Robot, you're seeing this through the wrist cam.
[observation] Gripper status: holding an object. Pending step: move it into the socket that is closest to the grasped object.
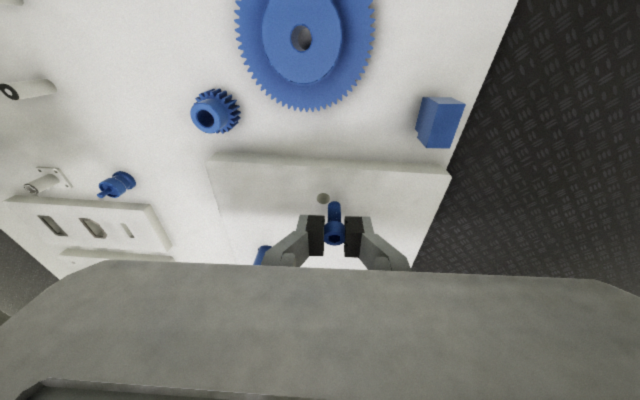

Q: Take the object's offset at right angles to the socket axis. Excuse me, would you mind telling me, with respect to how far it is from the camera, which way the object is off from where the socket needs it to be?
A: Too far from the camera

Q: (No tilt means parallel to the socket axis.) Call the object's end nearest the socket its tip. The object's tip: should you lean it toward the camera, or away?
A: away

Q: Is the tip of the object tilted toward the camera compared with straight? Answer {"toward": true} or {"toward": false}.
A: {"toward": true}

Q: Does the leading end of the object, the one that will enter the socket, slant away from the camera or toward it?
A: toward

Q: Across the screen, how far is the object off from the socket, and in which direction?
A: 7 mm to the right
